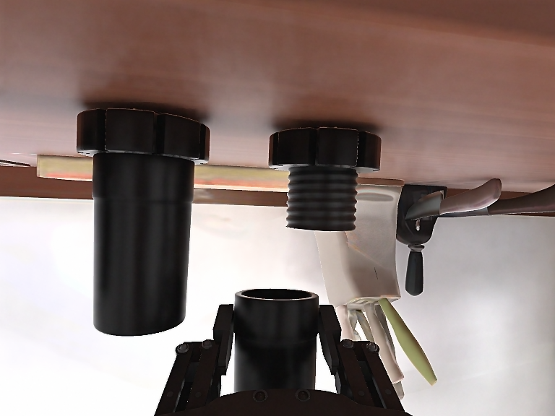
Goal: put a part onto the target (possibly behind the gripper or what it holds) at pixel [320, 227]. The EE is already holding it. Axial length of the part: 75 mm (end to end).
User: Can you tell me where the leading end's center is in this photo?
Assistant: [276, 293]
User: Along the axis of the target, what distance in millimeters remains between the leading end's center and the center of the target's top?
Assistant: 35 mm
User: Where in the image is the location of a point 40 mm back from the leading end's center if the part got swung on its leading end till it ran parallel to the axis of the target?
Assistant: [273, 369]
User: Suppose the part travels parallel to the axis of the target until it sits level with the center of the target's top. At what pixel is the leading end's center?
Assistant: [279, 226]
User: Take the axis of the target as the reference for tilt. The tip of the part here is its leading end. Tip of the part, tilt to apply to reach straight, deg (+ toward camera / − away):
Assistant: 8°
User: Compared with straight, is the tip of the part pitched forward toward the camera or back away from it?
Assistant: The tip is pitched back away from the camera.
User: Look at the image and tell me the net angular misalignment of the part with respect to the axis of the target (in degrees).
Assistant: 8°
